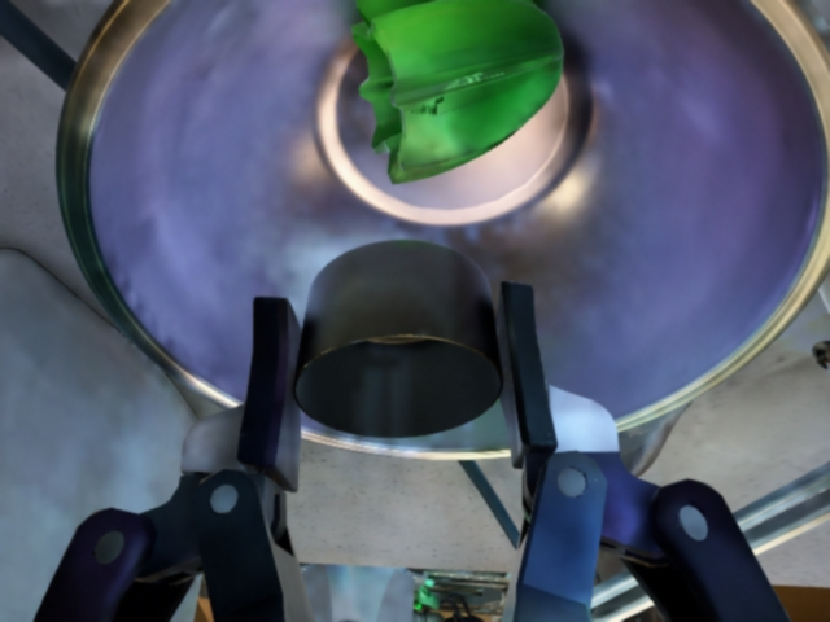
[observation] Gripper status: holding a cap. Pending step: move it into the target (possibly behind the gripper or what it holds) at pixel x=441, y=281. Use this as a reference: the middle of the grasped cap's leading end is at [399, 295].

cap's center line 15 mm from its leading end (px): [401, 350]
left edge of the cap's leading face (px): [309, 297]
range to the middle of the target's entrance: 17.8 cm
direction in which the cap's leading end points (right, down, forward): [-0.04, -0.80, 0.60]
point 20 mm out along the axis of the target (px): [439, 338]
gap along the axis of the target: 22 mm
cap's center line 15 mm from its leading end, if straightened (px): [395, 346]

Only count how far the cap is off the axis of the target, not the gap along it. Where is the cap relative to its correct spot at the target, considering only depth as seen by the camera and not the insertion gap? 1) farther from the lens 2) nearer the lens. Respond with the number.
2

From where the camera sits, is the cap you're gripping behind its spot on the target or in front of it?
In front

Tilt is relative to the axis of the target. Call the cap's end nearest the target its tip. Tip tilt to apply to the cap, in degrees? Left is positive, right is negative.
-5°

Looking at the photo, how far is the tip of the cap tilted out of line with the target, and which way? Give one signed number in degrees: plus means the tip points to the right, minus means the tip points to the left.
-5°

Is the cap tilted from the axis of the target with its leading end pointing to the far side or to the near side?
near side
